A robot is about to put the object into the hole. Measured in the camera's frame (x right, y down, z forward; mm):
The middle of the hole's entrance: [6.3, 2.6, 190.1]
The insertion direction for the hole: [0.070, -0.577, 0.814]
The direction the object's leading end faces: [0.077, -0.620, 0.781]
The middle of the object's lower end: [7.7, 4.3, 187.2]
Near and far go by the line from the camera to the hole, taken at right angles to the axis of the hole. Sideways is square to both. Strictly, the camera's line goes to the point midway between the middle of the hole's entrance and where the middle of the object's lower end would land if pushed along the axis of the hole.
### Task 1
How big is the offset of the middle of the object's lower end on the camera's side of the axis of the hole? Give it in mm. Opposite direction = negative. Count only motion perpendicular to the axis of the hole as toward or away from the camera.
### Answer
0.3

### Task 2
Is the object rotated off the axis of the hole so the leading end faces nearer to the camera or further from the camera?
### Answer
nearer

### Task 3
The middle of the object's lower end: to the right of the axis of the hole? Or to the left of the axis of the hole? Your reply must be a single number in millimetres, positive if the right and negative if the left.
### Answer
1.6
